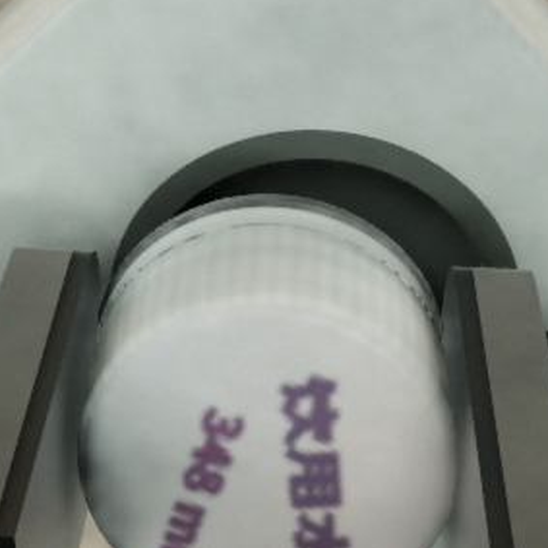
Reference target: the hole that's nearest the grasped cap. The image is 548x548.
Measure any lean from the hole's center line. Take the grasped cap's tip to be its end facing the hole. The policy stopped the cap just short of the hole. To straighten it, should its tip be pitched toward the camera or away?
Its tip should be pitched toward the camera.
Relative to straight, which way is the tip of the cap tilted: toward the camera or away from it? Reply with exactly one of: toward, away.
away
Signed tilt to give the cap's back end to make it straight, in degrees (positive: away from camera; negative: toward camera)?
+9°
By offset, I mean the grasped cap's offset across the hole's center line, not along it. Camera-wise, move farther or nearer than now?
Farther
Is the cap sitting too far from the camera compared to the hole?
No
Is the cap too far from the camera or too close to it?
Too close to the camera, by 2 mm.
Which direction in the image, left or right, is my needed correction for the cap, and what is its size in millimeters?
Right, 4 mm
